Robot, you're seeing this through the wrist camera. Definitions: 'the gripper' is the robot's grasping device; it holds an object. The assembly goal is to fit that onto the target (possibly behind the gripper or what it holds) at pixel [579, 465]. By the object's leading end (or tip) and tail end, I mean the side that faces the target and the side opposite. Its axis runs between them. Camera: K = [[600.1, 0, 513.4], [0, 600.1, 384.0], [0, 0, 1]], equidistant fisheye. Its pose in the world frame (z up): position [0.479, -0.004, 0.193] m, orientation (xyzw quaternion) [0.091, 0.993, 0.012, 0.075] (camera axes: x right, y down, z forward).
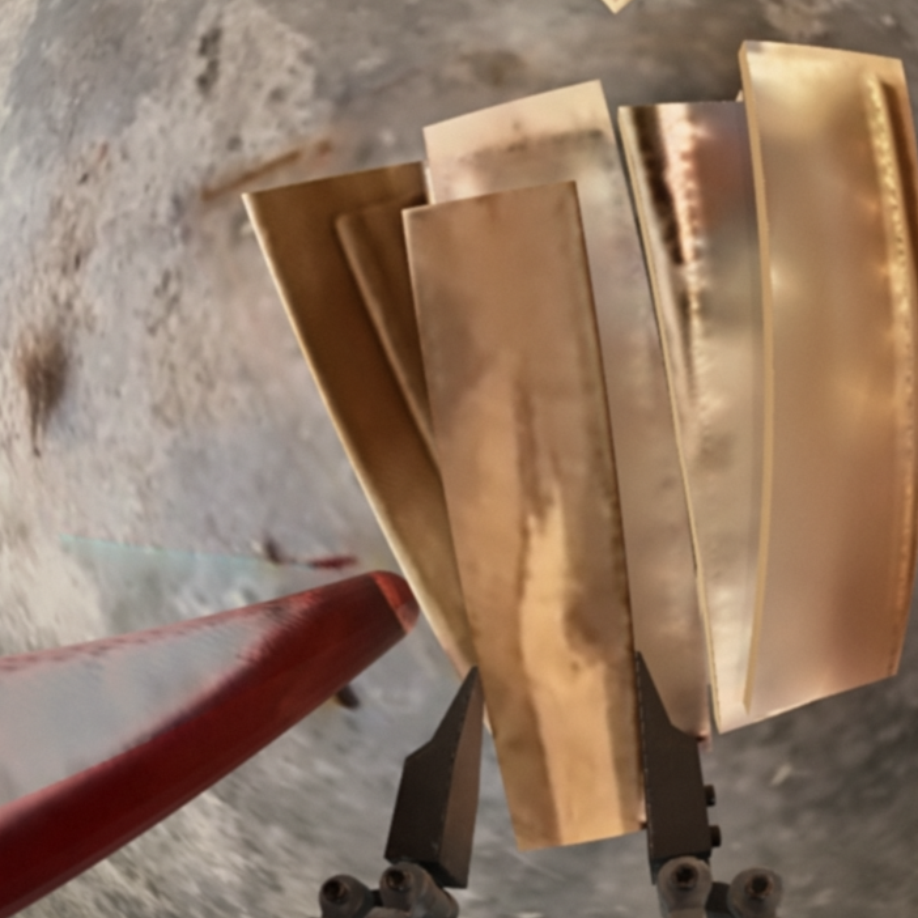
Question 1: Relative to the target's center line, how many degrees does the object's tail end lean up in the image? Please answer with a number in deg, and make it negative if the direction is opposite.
1.9

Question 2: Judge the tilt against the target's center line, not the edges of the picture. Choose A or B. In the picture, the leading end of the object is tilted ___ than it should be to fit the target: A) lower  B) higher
A

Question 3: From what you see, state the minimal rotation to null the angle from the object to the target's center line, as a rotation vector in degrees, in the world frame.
[-2, 0, 0]

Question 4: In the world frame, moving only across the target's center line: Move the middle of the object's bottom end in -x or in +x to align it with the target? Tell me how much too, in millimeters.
11 mm -x

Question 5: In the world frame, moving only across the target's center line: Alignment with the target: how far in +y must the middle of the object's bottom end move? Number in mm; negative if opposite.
-21

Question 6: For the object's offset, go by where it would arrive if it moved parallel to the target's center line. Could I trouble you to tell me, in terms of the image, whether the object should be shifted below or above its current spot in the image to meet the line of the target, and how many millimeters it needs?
Above, 23 mm

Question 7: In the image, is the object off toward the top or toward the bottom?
Bottom

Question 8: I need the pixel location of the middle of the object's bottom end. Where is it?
[550, 559]

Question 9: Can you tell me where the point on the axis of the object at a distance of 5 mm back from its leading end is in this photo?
[548, 565]

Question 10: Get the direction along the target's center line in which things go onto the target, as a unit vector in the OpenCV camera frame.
[0.15, -0.04, 0.99]

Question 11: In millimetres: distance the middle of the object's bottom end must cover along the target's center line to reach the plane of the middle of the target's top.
Can't tell exactly when looking along the axis: about 4 to 22 mm. A look from the side would settle it.

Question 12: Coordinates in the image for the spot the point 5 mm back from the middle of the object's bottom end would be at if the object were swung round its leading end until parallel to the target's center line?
[548, 565]

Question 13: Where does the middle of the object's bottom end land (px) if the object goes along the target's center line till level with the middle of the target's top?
[553, 546]

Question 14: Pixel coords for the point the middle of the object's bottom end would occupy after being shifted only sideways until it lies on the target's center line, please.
[577, 473]
